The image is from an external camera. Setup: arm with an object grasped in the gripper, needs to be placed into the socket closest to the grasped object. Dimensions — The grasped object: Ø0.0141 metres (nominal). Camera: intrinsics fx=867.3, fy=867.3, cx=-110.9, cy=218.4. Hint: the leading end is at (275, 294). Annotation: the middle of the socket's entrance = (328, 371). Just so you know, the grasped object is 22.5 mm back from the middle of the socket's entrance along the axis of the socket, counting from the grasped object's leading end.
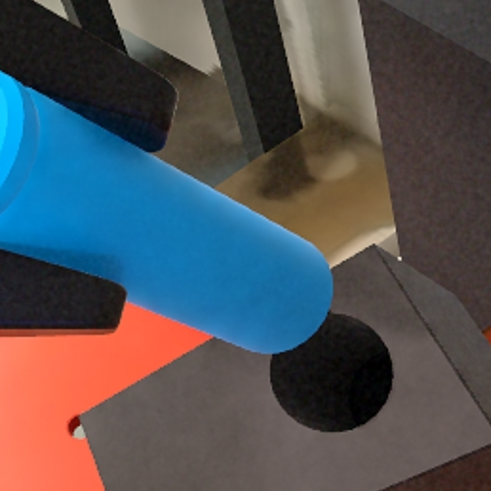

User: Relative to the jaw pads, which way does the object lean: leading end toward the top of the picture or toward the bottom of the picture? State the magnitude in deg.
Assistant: 0 degrees
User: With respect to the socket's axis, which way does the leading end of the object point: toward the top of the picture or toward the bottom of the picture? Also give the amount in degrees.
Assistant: 0 degrees
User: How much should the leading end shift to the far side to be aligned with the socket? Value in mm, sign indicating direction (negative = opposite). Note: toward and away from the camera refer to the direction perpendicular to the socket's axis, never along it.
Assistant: +1.1
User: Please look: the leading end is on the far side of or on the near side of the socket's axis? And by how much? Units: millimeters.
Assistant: Near side, 1.1 mm
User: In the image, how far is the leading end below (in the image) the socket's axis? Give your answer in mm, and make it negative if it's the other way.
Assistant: -6.2
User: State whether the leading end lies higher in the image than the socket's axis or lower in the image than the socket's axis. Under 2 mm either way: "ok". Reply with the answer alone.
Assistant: Higher
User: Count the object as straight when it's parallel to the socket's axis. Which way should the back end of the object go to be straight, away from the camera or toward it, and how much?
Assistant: Toward the camera, 5 degrees.
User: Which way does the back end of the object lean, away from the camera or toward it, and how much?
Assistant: Away from the camera, 5 degrees.
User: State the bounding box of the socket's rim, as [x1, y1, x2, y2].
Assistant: [269, 313, 392, 432]
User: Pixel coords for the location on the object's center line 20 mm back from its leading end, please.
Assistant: (170, 245)
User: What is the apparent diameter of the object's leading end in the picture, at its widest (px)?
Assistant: 124 px
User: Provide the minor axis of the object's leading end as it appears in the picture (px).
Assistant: 111 px
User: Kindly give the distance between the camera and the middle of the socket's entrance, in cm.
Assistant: 13.1 cm
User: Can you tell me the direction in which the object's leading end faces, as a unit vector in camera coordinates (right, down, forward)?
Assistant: [0.78, 0.30, 0.54]
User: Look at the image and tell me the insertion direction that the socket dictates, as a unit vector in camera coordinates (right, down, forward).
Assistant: [0.74, 0.27, 0.61]
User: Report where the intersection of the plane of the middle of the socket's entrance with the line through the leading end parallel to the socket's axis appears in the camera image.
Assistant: (356, 332)
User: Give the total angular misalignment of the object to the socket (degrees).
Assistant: 5 degrees
